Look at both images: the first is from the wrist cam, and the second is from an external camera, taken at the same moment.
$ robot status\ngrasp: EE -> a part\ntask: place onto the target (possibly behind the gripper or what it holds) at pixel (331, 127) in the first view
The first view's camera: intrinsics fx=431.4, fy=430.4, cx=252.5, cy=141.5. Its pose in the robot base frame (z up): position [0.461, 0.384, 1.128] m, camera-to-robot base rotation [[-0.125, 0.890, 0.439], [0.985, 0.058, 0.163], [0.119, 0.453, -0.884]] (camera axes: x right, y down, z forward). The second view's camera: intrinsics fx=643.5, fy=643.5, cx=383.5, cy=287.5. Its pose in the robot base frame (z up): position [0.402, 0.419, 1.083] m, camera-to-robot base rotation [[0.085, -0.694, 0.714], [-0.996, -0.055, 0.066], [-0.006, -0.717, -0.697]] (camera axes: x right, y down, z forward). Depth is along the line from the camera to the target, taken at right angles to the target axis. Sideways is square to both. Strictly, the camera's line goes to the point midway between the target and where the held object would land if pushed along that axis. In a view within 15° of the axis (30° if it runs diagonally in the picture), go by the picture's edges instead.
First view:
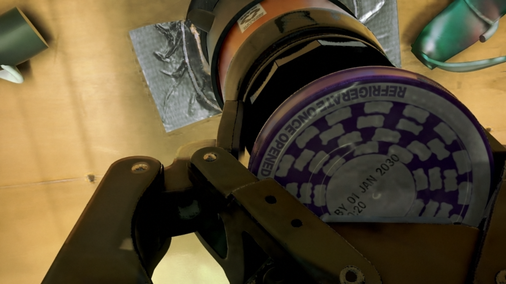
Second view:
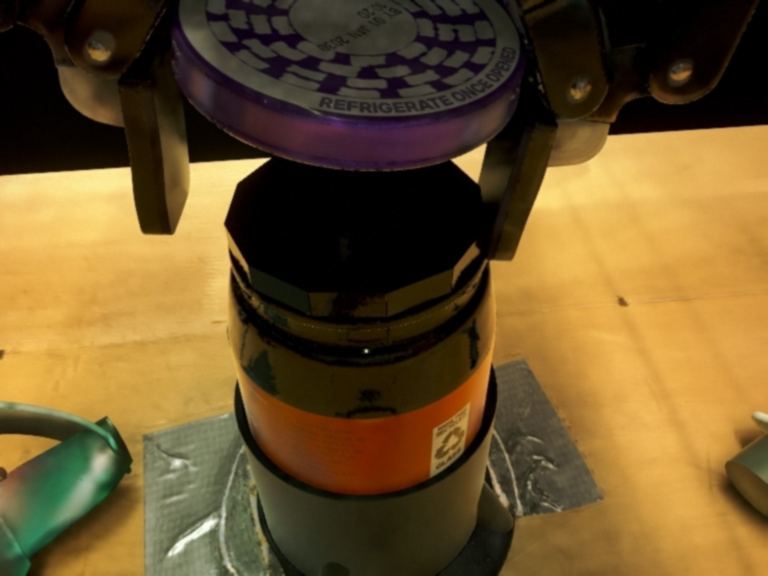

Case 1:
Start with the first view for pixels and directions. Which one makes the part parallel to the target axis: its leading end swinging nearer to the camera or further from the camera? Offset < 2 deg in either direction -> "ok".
nearer

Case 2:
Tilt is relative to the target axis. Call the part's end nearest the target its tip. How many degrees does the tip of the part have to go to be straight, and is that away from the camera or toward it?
9°, toward the camera

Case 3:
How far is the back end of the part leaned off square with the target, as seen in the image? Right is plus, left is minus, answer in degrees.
-3°

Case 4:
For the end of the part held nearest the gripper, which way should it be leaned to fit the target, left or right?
right

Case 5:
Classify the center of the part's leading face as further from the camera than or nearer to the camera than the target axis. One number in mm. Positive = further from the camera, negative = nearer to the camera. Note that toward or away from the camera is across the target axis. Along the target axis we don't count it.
1.2

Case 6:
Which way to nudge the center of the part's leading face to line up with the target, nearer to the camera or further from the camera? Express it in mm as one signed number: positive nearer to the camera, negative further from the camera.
1.2

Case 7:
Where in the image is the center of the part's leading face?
[363, 181]

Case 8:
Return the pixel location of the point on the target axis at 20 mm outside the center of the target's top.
[349, 154]

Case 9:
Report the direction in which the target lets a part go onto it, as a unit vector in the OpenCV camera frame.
[-0.12, -0.45, 0.88]

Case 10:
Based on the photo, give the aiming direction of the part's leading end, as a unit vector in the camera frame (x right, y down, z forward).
[0.01, -0.36, 0.93]

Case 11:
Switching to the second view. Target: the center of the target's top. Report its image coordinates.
[356, 203]

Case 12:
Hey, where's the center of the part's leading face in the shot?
[350, 60]

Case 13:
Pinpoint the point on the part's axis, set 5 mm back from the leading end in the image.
[352, 36]

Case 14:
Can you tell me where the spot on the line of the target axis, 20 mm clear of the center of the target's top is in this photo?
[352, 126]

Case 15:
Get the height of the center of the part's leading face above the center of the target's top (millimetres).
33.6

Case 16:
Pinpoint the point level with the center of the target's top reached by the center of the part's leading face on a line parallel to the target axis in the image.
[356, 199]

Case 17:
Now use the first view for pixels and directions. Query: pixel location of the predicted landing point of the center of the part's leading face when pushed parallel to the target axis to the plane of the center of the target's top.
[330, 131]
